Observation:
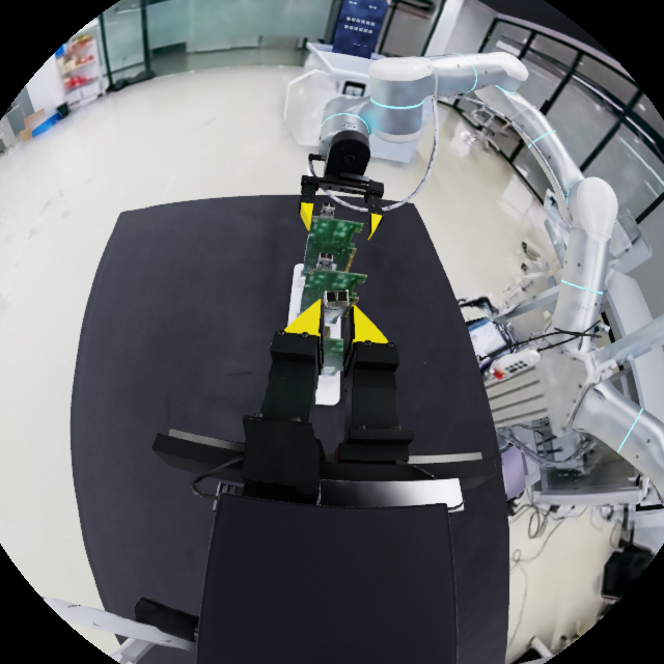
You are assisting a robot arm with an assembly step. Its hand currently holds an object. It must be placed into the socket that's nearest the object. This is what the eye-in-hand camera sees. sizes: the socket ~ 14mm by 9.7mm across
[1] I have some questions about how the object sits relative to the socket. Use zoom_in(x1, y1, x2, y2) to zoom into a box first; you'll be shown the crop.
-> zoom_in(280, 260, 390, 370)
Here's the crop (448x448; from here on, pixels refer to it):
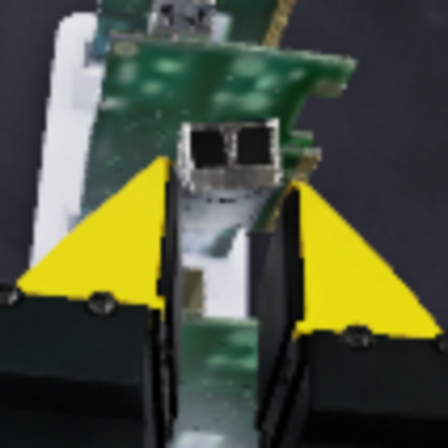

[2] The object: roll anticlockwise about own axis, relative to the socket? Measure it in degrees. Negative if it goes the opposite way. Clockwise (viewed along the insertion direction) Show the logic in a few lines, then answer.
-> Across its bottom, its midline runs from [175, 217] to [246, 212]
Matched to the socket, that would run from [175, 213] to [246, 217]
So it's rolled about 7° anticlockwise
=> 7

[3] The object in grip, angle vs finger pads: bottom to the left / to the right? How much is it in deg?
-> 0 deg

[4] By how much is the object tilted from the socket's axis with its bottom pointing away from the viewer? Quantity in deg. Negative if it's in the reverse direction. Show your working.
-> Bottom at [210, 215]
50 mm back along its center line: [228, 159]
If it were straight, that would be at [271, 63]
The difference has a component of 93.3 px toward the viewer
At about 5.43 px/mm, that's 93.3 / 5.43 = 17.2 mm
Its rear end leans asin(17.2 / 50) = 20° that way, so its bottom points away from the viewer
=> 20
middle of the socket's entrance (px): [172, 287]
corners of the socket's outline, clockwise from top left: [141, 263], [204, 269], [203, 310], [139, 304]
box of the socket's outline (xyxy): [139, 263, 204, 310]
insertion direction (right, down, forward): [-0.18, 0.40, 0.90]
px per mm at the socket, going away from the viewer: 4.1
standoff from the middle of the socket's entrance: 33.8 mm
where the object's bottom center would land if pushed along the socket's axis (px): [182, 287]
